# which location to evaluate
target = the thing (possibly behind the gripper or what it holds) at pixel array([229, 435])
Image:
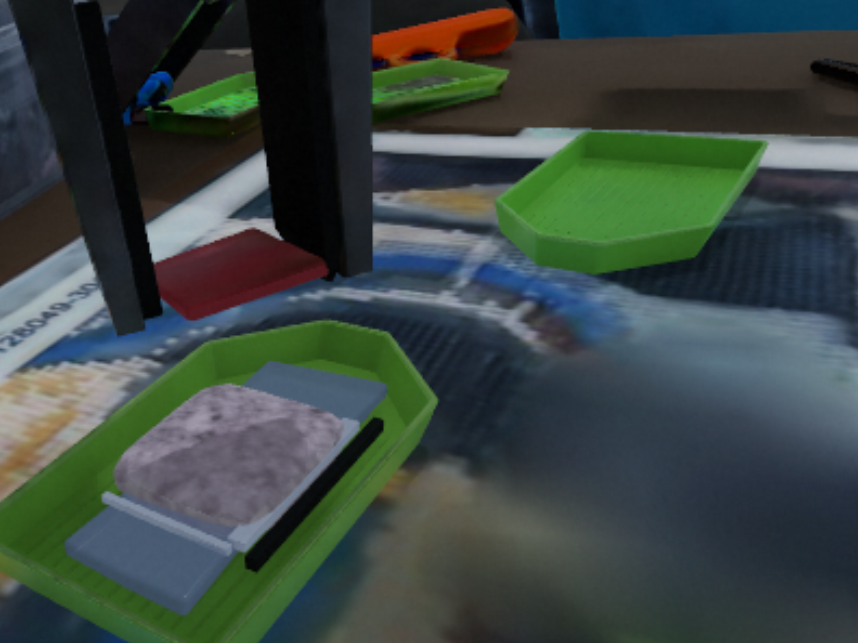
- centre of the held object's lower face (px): [226, 276]
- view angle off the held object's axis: 70°
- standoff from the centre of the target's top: 31 mm
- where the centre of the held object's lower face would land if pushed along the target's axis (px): [234, 441]
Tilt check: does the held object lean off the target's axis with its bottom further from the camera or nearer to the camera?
nearer
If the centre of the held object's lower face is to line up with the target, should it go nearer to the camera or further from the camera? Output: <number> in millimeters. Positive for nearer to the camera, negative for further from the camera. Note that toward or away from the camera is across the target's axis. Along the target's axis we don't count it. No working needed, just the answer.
-2
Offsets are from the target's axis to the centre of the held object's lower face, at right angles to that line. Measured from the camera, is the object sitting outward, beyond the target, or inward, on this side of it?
Inward
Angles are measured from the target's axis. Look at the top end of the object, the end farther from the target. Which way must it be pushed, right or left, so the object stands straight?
Right
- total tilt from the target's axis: 6°
